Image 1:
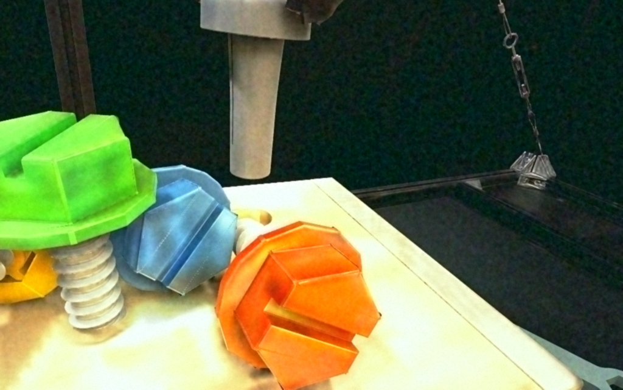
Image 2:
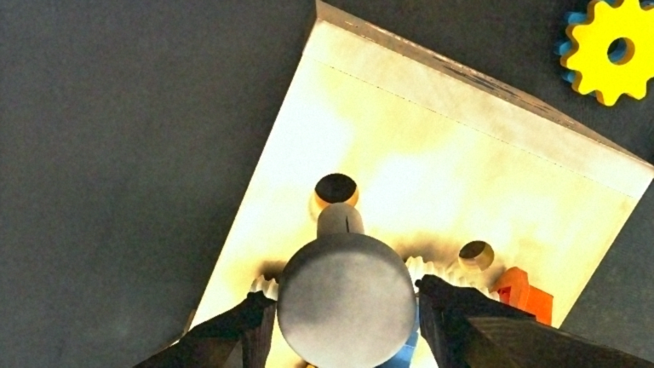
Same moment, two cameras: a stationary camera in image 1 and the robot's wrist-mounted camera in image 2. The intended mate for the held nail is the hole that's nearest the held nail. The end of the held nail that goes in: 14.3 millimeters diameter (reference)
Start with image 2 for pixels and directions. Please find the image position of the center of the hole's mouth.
[336, 194]

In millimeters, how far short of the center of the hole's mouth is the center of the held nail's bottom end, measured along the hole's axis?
19.4 mm

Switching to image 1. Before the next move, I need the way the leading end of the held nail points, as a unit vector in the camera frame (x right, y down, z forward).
[-0.11, 0.90, 0.42]

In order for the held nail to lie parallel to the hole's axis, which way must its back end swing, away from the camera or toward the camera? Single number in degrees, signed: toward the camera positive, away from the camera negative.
0

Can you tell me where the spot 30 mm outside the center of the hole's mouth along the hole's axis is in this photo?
[255, 141]

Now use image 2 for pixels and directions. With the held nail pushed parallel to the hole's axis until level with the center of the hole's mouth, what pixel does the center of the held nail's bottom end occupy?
[337, 201]

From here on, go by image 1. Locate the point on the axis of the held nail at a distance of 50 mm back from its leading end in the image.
[257, 16]

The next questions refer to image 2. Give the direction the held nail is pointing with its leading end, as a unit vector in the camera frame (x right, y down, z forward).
[-0.01, -0.32, 0.95]

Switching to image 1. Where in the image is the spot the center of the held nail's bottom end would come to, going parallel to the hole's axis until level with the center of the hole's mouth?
[247, 219]

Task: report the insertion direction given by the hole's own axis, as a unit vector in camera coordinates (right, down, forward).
[-0.11, 0.90, 0.42]

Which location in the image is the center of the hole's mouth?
[251, 217]

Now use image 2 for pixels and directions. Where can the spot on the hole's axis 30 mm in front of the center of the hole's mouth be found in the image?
[339, 229]

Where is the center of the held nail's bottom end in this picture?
[339, 223]

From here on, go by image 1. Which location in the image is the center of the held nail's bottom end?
[250, 171]

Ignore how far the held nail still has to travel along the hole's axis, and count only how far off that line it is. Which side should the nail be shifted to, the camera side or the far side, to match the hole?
The far side, 1.9 mm.
